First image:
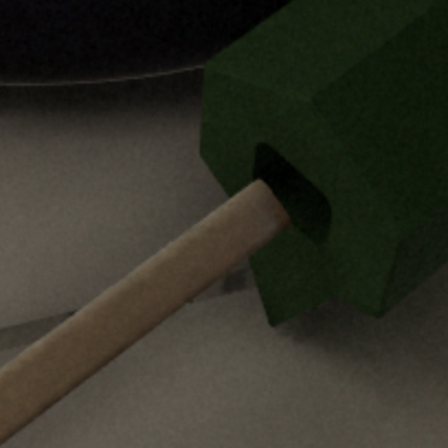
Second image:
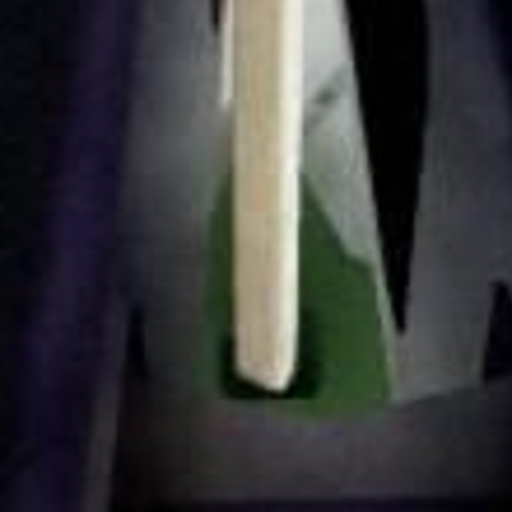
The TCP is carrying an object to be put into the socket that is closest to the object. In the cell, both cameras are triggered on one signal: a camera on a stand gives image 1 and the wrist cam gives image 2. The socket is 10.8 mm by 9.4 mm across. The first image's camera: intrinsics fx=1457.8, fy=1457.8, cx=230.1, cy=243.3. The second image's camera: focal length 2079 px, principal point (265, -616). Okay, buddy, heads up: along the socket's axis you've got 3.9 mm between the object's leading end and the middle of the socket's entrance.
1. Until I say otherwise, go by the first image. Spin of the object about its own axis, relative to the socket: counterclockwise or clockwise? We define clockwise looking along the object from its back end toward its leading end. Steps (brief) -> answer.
Across its leading end, its midline runs from (253, 181) to (286, 227)
Matched to the socket, that would run from (250, 187) to (289, 222)
So it's rolled about 26° clockwise
So: clockwise
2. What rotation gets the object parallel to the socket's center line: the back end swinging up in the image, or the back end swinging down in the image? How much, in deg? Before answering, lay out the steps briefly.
Leading end at (269, 204)
20 mm back along its center line: (113, 322)
If it were straight, that would be at (113, 326)
The difference has a component of 3.3 px up in the image
At about 10.91 px/mm, that's 3.3 / 10.91 = 0.3 mm
Its back end leans asin(0.3 / 20) = 1° that way, so its leading end points down in the image
So: down, 1 degree
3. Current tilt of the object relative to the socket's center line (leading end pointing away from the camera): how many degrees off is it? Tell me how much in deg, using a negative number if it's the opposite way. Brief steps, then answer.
If it were straight, the object would be seen about 66° from end-on
It's seen about 64° from end-on
Its back end leans 66 - 64 = 2° closer to the camera, so its leading end points farther from the camera
So: 2
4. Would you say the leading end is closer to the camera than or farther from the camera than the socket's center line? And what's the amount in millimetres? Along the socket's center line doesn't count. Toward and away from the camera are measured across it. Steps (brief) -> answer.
The first image: leading end at (269, 204), socket at (291, 194)
The second image: leading end at (265, 364), socket at (271, 353)
Let g be the gap along the axis, d the offset away from the first image's camera, and s the offset downward in the first image
s ≈ -0.5 mm
In the first image it looks 2.2 mm out along the axis: 0.9 g + 0.43 d = 2.2
In the second image it looks -1.0 mm out along the axis: 0.44 g + 0.85 d + 0.3 s = -1.0
Solving: g = 3.9 mm, d = -3.0 mm
So: closer, 3.0 mm
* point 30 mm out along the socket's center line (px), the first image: (59, 375)
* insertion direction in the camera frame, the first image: [0.73, -0.57, 0.38]
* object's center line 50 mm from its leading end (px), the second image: (266, 99)
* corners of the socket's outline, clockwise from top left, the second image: (217, 310), (321, 306), (327, 398), (219, 402)
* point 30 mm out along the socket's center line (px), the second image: (271, 197)
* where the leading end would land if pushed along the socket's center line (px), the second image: (265, 383)
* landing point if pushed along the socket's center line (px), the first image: (298, 182)
